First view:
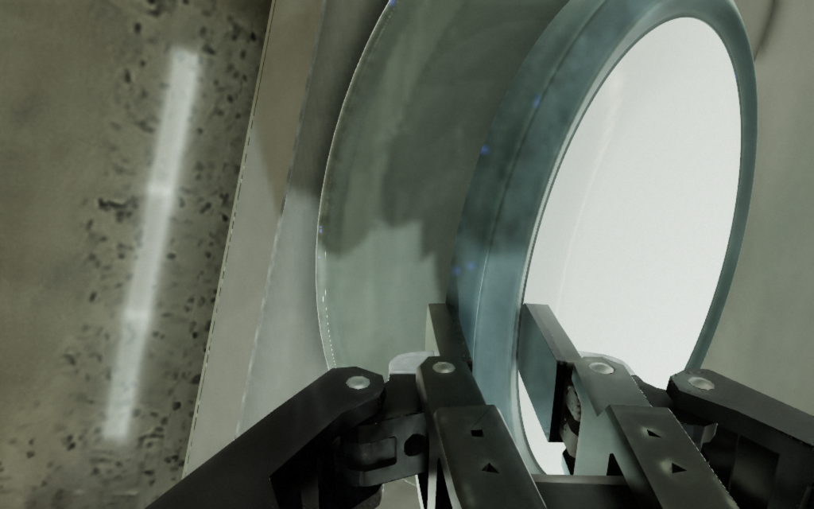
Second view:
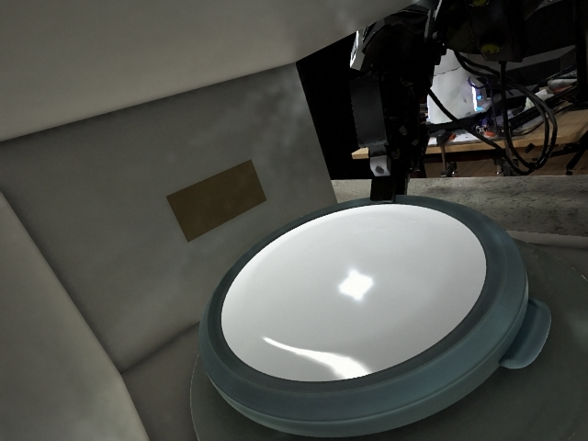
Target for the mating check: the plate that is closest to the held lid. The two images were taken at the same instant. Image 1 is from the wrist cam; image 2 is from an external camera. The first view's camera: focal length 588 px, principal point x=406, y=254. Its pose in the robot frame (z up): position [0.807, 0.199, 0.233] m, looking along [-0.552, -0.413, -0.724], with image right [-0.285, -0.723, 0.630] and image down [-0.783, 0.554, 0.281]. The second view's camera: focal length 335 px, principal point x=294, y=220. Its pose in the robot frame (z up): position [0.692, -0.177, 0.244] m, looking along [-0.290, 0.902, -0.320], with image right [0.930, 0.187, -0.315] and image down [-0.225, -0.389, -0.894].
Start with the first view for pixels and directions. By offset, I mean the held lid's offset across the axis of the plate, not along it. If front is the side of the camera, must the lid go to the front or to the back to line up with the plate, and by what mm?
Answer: To the front, 2.2 mm.
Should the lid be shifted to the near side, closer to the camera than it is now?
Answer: Yes
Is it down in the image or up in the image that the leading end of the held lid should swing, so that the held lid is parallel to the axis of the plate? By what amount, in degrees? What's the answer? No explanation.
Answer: up, 3.6°
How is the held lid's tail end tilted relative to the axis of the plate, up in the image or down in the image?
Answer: up
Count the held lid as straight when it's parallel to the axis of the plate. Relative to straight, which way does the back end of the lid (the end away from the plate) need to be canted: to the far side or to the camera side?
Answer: Camera side
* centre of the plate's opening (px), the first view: x=586, y=211
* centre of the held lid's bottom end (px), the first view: x=623, y=245
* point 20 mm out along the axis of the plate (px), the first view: x=627, y=222
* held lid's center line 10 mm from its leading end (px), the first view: x=647, y=251
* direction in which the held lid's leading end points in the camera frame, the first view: [-0.70, -0.23, 0.68]
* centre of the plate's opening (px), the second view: x=369, y=308
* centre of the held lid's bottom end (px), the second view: x=350, y=283
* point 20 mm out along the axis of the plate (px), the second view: x=362, y=285
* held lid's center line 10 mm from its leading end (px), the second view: x=346, y=272
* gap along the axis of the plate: 20.2 mm
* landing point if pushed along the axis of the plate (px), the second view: x=357, y=306
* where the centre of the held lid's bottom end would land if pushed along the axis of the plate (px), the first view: x=582, y=233
